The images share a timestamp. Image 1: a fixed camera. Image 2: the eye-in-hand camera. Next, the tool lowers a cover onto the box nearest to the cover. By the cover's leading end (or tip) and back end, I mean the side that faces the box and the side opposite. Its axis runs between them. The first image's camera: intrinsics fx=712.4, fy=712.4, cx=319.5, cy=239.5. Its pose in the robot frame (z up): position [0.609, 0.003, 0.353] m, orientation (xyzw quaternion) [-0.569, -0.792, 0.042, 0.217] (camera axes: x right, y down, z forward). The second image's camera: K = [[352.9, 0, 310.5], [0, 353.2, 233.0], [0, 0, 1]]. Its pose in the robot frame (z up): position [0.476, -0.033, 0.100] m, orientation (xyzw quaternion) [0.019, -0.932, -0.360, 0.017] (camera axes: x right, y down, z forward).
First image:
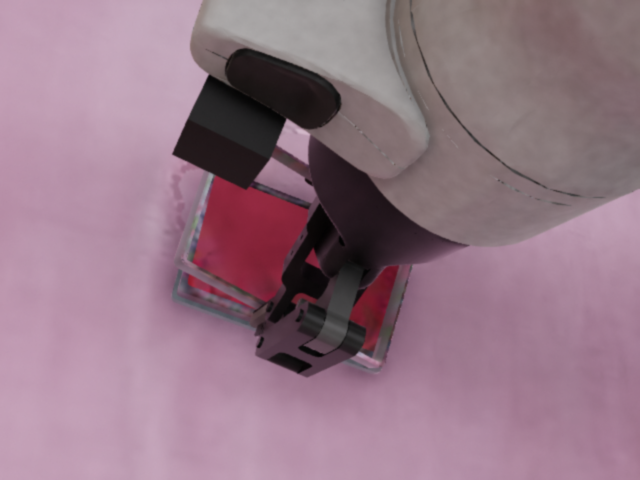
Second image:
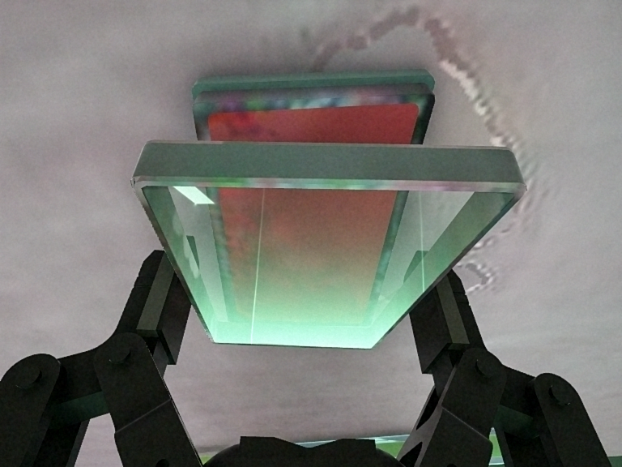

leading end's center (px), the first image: [298, 249]
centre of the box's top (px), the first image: [299, 264]
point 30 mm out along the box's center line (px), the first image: [315, 248]
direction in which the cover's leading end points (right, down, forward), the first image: [-0.53, 0.19, 0.83]
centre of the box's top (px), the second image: [304, 242]
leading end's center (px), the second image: [304, 271]
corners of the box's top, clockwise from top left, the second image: [181, 85], [438, 96], [371, 327], [228, 325]
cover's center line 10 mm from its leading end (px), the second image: [303, 297]
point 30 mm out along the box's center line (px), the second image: [304, 301]
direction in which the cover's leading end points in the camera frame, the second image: [0.01, -0.85, 0.53]
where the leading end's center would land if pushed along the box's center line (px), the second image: [304, 230]
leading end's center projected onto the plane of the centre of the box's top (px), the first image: [288, 261]

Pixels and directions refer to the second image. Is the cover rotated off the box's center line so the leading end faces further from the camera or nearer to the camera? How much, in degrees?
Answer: 15.8 degrees nearer

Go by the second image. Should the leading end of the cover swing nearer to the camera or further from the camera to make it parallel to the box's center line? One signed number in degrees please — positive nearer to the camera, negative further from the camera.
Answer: -15.8

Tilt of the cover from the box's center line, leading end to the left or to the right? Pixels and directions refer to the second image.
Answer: right

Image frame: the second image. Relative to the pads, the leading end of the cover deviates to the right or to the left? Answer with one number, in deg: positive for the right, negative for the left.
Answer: -0.1

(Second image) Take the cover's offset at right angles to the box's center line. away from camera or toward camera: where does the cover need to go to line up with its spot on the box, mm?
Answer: away from camera, 6.5 mm

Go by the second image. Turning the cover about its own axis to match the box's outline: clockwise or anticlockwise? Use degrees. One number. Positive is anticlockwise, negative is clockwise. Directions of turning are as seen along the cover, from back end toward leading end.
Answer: 2.6

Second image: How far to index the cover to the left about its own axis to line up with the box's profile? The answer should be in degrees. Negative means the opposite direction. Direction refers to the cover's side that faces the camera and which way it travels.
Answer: 2.6
